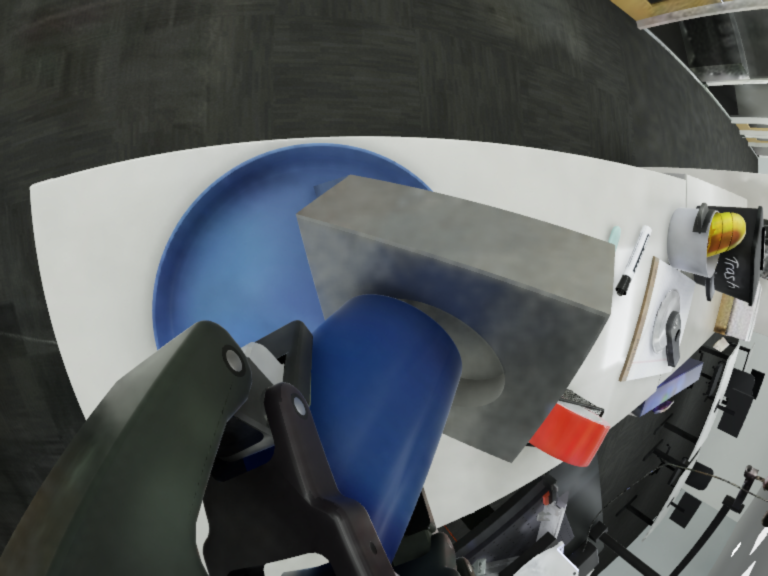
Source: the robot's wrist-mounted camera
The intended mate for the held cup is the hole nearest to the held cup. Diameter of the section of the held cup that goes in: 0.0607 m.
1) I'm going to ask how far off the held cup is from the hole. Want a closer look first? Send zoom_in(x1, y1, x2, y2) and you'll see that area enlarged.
zoom_in(260, 200, 580, 520)
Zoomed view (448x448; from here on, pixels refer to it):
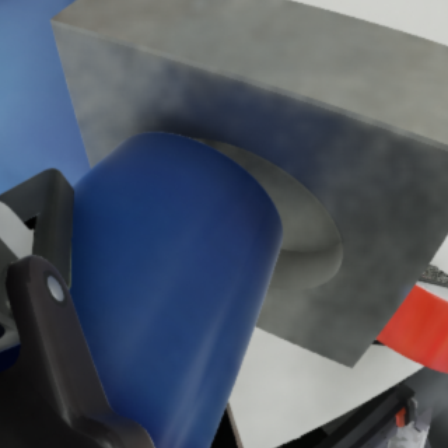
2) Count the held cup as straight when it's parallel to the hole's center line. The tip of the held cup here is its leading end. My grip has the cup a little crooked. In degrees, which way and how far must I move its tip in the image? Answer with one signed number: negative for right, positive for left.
-2°
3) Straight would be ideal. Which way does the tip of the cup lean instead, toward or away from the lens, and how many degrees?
Away from the lens, 2°
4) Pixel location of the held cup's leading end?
[194, 204]
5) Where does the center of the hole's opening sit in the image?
[237, 223]
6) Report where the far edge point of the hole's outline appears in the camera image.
[207, 261]
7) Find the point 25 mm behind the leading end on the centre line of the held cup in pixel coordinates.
[152, 268]
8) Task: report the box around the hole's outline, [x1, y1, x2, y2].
[144, 138, 342, 289]
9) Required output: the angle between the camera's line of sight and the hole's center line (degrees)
59°
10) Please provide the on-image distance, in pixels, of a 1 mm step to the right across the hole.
3.3
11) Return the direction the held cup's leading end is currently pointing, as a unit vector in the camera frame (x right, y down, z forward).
[0.48, -0.61, 0.63]
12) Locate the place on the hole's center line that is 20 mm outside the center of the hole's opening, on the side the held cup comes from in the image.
[204, 275]
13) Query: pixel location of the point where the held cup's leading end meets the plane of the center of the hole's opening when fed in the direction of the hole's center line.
[198, 198]
